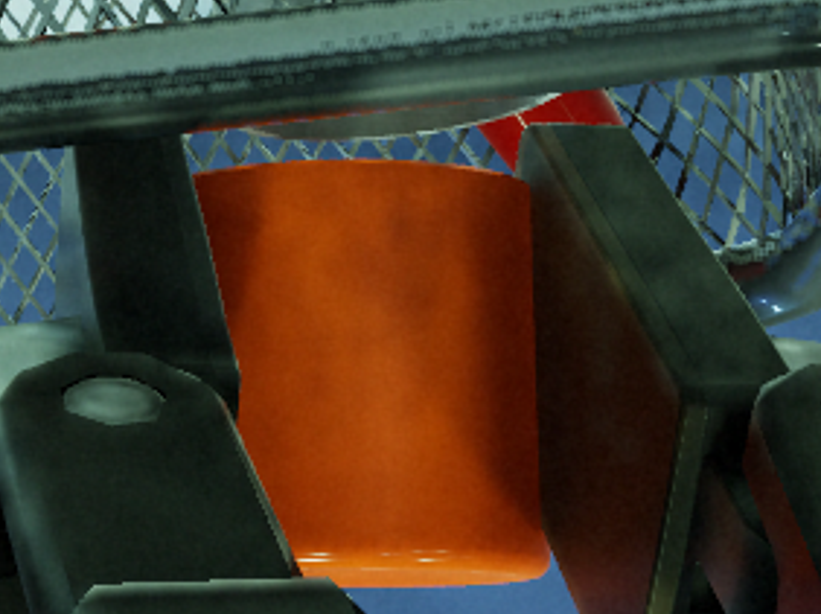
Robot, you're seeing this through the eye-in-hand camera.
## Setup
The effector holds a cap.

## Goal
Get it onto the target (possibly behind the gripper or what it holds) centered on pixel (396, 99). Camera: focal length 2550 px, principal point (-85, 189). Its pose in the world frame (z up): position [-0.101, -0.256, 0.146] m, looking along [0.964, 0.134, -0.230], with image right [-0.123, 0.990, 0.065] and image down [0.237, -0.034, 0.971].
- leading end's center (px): (332, 200)
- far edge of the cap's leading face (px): (339, 236)
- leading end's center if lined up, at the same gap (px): (407, 199)
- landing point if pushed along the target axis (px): (321, 99)
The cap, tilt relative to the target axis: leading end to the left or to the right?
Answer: right
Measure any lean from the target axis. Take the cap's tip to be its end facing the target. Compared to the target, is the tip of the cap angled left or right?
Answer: Right.
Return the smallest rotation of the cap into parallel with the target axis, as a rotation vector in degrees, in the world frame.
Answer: [-4, -2, 0]
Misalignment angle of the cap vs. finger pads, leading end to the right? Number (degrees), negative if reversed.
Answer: 0
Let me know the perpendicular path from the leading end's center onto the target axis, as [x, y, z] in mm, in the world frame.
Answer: [0.6, 5.4, 0.0]
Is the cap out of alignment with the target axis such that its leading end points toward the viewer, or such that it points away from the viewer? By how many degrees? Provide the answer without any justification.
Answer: 1° toward
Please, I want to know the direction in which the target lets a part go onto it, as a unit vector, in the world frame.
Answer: [0.00, 0.00, -1.00]
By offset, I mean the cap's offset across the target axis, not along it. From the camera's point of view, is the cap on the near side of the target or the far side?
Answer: The near side.
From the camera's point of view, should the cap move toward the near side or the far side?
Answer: Toward the far side.
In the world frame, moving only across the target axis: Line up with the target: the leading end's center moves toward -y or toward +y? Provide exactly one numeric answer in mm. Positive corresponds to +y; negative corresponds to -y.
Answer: +5.4
